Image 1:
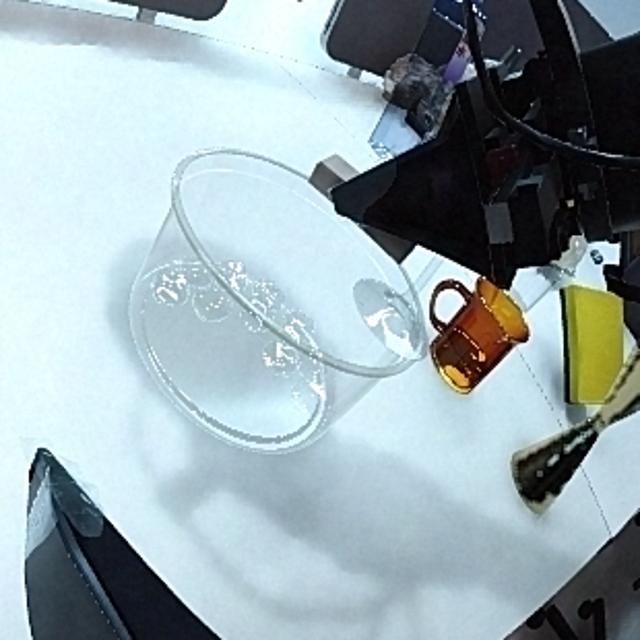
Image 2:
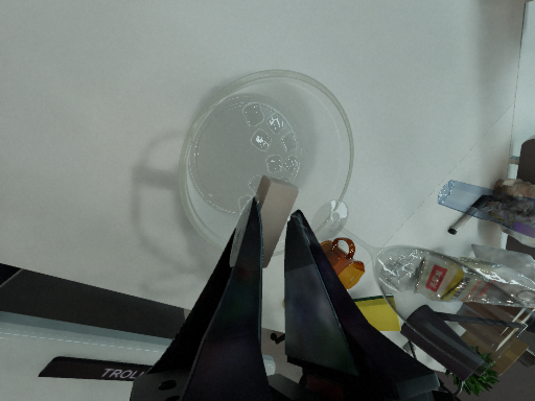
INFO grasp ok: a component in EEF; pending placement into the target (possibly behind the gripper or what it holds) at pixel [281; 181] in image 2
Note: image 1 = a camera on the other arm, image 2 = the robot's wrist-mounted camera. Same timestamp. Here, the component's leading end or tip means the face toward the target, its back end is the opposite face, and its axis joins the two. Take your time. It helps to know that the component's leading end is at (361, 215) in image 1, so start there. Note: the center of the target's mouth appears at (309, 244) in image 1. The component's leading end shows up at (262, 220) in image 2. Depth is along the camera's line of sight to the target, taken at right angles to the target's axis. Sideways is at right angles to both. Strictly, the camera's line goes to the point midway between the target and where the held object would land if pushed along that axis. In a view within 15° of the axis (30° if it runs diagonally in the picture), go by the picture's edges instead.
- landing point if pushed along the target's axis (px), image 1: (312, 287)
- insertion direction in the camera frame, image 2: [-0.40, -0.39, 0.83]
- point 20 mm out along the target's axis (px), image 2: (294, 190)

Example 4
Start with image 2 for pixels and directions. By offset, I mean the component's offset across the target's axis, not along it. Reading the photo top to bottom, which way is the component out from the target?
Toward the bottom

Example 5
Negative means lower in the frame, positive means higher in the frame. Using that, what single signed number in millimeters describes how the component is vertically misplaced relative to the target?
-28 mm
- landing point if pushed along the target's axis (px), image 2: (242, 195)
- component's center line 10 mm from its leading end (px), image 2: (268, 228)
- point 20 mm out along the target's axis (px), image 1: (330, 212)

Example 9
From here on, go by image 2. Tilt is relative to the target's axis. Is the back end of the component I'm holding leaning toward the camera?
Yes.

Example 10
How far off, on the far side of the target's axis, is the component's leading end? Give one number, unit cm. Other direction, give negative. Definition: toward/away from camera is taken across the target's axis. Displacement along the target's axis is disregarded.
-1.9

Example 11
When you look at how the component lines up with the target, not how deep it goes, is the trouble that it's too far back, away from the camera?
No
